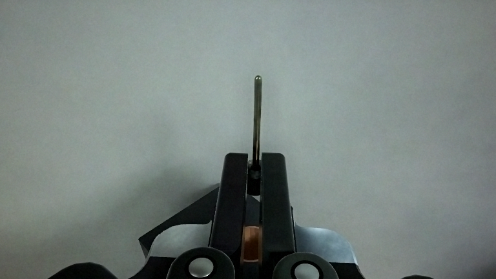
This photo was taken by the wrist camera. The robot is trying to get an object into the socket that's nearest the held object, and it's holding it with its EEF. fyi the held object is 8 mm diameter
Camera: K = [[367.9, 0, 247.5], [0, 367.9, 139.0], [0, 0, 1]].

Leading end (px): (255, 186)
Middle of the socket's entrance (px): (251, 243)
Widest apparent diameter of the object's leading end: 26 px
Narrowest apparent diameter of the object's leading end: 20 px
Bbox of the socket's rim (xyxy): [231, 227, 270, 260]
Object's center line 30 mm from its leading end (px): (257, 106)
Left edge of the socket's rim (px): (231, 244)
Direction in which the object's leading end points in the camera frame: [-0.01, 0.73, 0.68]
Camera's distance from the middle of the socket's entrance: 11.9 cm
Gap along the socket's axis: 17 mm
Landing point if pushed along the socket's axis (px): (256, 222)
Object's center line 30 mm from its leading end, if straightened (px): (250, 101)

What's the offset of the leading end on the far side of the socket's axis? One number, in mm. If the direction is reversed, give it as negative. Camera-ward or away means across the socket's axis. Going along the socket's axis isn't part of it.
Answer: 8

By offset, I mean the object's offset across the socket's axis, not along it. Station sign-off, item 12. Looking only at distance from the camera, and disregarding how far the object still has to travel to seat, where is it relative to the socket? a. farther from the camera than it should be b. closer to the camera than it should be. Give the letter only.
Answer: a

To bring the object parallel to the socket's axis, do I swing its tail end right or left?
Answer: Left

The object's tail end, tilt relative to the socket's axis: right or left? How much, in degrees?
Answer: Right, 3°

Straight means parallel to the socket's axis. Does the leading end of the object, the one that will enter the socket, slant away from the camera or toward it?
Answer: away
